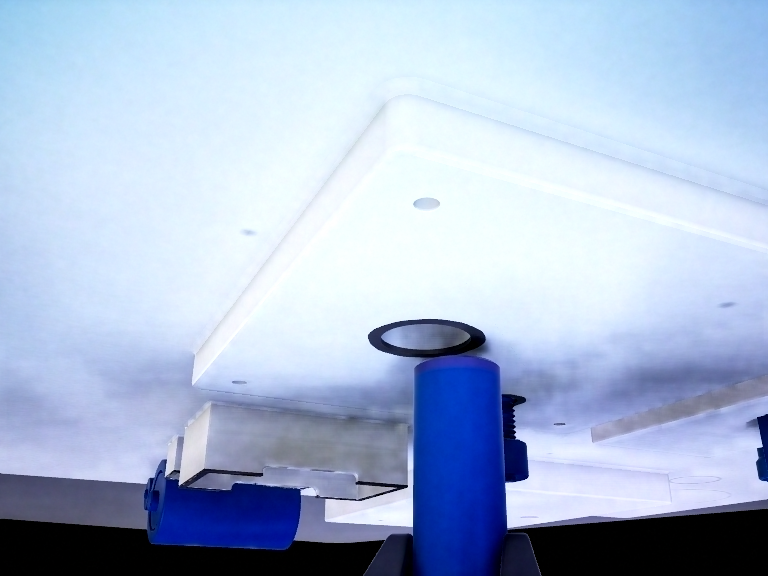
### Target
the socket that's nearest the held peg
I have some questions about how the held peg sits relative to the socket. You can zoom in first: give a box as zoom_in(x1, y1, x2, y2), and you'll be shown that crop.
zoom_in(300, 206, 670, 576)
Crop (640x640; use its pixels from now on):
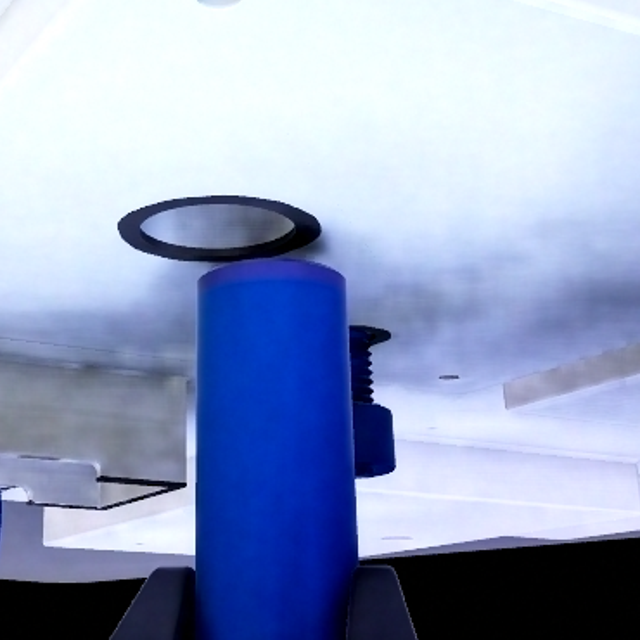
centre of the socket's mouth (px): (216, 231)
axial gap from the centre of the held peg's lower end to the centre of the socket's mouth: 5.6 mm
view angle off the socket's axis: 71°
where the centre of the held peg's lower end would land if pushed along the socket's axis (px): (269, 230)
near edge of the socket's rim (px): (214, 203)
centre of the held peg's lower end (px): (270, 279)
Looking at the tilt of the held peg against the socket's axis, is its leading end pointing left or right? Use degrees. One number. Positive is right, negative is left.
0
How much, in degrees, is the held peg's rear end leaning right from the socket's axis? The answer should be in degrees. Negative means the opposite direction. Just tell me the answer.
0
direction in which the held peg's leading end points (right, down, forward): [0.01, -0.92, 0.40]
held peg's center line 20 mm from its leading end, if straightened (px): (276, 469)
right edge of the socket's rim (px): (296, 230)
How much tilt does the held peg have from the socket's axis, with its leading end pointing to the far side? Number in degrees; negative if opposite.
0
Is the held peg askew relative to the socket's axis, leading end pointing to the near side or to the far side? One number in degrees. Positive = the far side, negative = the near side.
0
